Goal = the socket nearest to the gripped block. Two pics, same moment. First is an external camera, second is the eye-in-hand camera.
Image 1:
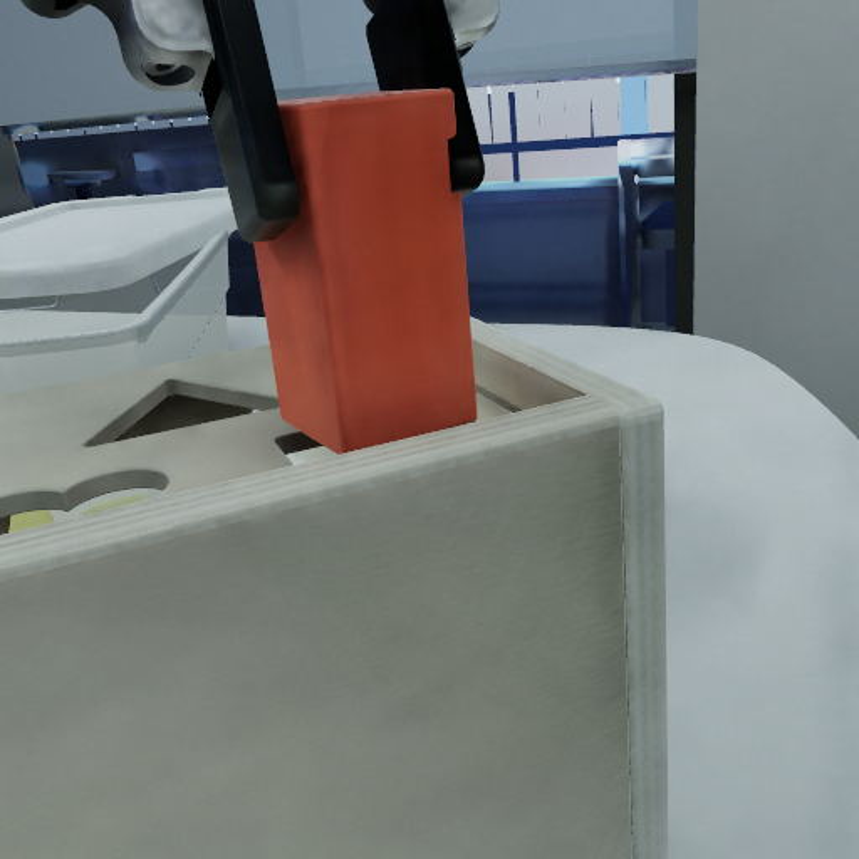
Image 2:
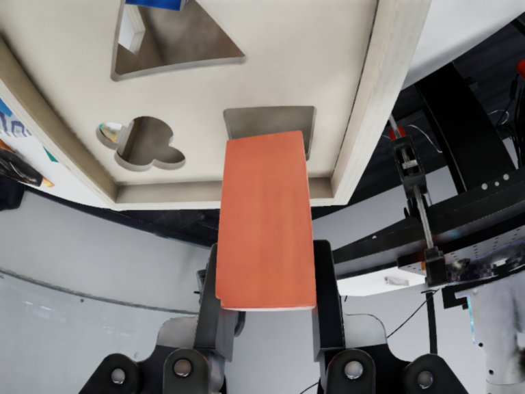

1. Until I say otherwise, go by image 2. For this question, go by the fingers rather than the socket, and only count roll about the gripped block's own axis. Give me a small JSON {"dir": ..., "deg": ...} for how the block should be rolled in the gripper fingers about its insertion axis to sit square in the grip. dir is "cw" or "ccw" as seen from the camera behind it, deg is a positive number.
{"dir": "cw", "deg": 7}
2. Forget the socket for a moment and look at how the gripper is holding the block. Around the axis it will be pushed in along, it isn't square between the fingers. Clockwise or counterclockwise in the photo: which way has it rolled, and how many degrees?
counterclockwise, 7 degrees
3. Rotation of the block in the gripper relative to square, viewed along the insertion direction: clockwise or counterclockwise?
Counterclockwise
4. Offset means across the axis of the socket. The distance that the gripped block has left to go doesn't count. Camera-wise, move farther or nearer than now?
Nearer
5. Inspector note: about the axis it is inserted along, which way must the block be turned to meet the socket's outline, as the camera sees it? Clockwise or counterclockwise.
clockwise
